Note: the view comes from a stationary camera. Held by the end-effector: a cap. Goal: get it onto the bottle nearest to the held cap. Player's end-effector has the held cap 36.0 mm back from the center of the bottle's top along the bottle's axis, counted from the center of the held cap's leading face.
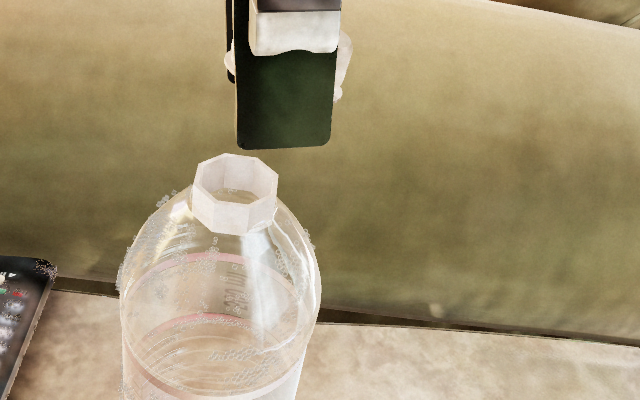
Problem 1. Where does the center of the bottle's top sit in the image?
x=237, y=179
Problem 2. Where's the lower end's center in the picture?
x=283, y=78
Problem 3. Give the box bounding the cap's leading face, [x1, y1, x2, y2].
[224, 51, 340, 106]
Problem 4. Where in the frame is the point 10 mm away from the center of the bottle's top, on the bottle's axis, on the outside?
x=240, y=151
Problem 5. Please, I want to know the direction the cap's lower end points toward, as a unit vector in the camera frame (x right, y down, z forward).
[-0.31, 0.83, 0.47]
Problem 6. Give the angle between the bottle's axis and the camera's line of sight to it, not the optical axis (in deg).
51
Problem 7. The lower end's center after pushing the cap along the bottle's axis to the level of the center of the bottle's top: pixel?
x=266, y=189
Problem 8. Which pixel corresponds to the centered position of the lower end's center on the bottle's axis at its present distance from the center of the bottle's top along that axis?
x=249, y=67
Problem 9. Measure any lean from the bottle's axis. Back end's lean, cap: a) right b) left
a
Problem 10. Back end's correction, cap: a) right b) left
b
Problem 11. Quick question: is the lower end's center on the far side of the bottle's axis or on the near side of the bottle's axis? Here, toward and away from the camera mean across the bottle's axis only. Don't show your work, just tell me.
near side
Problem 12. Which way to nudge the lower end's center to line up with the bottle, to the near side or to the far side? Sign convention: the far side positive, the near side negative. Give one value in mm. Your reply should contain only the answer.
+2.8
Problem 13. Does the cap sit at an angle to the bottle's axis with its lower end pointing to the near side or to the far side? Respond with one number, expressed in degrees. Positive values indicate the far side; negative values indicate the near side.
-10
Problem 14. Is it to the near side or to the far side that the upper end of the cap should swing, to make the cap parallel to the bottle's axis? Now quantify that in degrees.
10° to the near side
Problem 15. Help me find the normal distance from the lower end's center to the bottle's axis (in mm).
9.1
